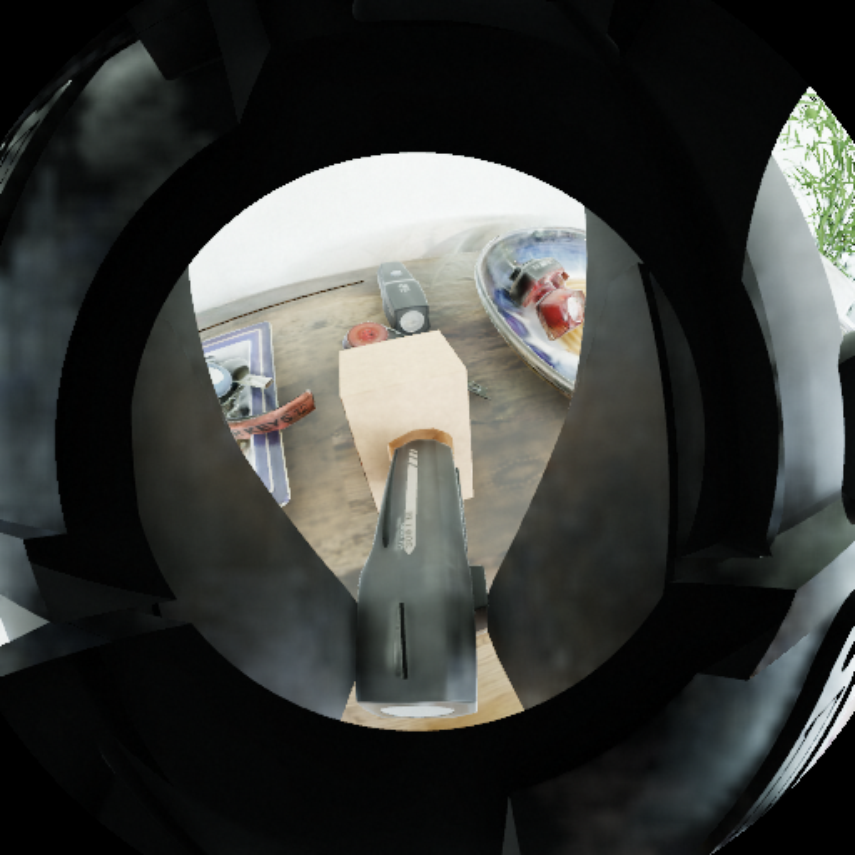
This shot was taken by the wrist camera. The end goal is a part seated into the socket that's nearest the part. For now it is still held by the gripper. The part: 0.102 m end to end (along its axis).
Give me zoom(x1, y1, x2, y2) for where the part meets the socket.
zoom(270, 370, 640, 740)
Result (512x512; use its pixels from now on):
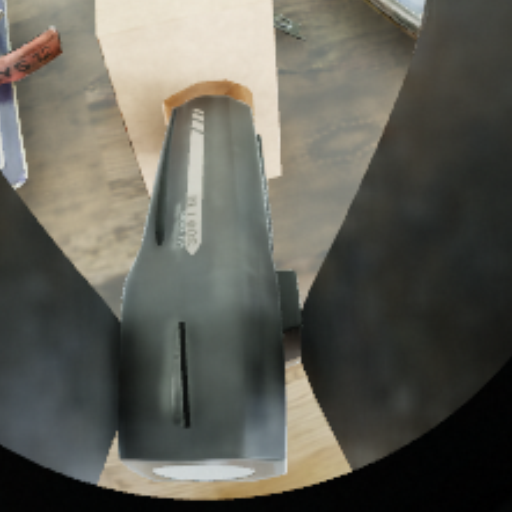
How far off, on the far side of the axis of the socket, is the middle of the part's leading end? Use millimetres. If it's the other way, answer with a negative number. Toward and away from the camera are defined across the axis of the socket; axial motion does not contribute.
-1
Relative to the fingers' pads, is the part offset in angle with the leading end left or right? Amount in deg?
Right, 4°
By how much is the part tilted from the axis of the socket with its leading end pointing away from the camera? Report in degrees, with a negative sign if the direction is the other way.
+5
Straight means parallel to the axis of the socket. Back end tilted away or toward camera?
toward
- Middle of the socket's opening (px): (208, 118)
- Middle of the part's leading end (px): (212, 126)
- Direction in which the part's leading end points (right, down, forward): [-0.01, -0.57, 0.82]
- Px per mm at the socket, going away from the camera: 2.3
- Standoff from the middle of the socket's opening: 5 mm
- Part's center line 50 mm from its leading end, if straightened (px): (255, 258)
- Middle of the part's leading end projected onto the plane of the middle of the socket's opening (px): (209, 116)
